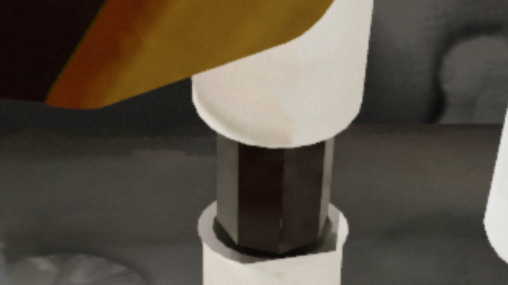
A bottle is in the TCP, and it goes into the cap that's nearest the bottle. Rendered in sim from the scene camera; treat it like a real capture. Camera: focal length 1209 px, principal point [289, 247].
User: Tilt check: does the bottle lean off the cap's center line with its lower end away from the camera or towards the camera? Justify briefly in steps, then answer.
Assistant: If it were straight, the bottle would be seen about 58° from end-on
It's seen about 49° from end-on
Its tail end leans 58 - 49 = 9° towards the camera, so its lower end points away from the camera
Final answer: Away
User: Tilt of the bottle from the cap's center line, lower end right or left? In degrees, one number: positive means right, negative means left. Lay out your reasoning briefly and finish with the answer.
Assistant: Lower end at [272, 216]
30 mm back along its center line: [277, 52]
If it were straight, that would be at [279, 36]
The difference has a component of 1.7 px left
At about 7.12 px/mm, that's 1.7 / 7.12 = 0.2 mm
Its tail end leans asin(0.2 / 30) = 0° that way
Final answer: 0
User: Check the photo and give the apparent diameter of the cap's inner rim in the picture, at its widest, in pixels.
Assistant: 119 px
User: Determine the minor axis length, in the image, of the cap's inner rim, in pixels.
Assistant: 64 px
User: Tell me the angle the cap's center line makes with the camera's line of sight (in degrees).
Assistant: 58°
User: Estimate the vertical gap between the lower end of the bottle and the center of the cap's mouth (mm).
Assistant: 1.9 mm
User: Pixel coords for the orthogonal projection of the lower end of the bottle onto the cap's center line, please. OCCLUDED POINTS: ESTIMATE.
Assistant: [273, 216]
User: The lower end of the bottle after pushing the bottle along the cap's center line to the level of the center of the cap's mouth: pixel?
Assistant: [272, 226]
